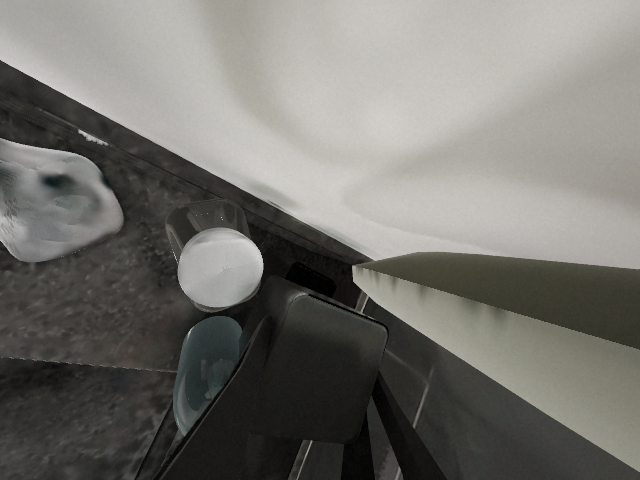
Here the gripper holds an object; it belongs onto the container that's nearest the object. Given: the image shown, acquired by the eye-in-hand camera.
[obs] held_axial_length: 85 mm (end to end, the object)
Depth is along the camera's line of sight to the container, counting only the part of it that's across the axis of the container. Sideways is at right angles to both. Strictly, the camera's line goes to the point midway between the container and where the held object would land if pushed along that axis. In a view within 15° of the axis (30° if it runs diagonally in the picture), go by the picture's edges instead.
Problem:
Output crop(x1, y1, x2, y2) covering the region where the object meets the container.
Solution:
crop(90, 200, 370, 480)
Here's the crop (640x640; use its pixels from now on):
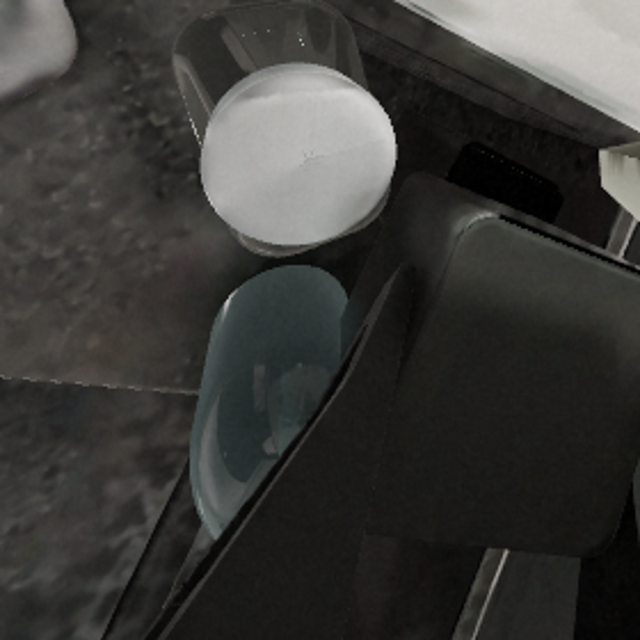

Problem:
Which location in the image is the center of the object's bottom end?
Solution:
(452, 275)

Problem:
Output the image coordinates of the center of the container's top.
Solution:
(496, 227)

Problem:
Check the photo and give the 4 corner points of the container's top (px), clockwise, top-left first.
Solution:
(478, 148), (566, 195), (513, 301), (414, 266)

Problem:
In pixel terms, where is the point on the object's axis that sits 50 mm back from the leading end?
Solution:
(493, 327)

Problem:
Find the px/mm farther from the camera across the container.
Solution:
1.7

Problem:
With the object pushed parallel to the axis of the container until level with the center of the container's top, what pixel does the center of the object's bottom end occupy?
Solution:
(429, 245)

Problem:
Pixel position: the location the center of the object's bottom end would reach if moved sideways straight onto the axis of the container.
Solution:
(527, 253)

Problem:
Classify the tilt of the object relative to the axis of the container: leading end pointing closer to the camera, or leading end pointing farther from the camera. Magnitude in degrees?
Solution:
farther, 11 deg

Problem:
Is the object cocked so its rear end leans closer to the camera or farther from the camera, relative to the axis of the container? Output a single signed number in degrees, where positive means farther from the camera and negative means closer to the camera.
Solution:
-11

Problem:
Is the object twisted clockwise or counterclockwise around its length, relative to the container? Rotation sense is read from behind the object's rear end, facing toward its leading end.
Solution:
counterclockwise

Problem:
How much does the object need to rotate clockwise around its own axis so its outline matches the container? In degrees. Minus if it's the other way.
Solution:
3
